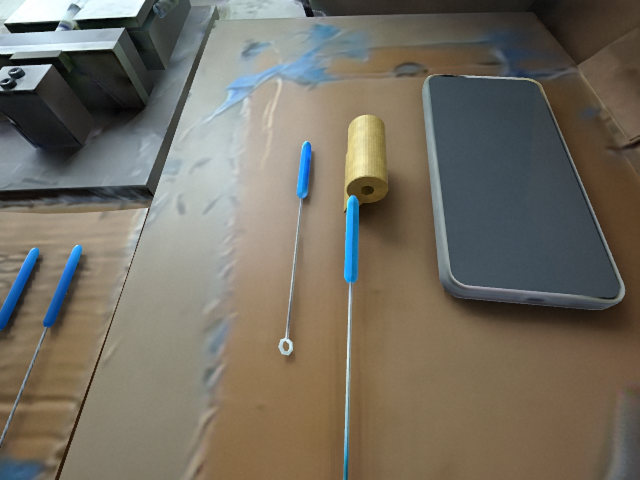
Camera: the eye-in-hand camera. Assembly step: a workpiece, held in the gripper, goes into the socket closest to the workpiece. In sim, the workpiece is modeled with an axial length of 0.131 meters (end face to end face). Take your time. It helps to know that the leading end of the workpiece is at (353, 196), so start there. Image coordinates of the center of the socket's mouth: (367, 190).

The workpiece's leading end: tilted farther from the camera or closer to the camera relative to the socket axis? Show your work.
If it were straight, the workpiece would be seen about 51° from end-on
It's seen about 54° from end-on
Its tail end leans 54 - 51 = 3° farther from the camera, so its leading end points closer to the camera
So: Closer

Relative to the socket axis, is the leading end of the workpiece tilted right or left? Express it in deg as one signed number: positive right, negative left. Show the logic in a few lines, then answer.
Leading end at (353, 196)
50 mm back along its center line: (350, 293)
If it were straight, that would be at (351, 290)
The difference has a component of 0.9 px left
At about 2.38 px/mm, that's 0.9 / 2.38 = 0.4 mm
Its tail end leans asin(0.4 / 50) = 0° that way
So: 0
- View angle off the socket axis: 50 deg
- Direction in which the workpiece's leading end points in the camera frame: [0.07, -0.88, 0.47]
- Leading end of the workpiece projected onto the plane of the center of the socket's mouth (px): (353, 190)
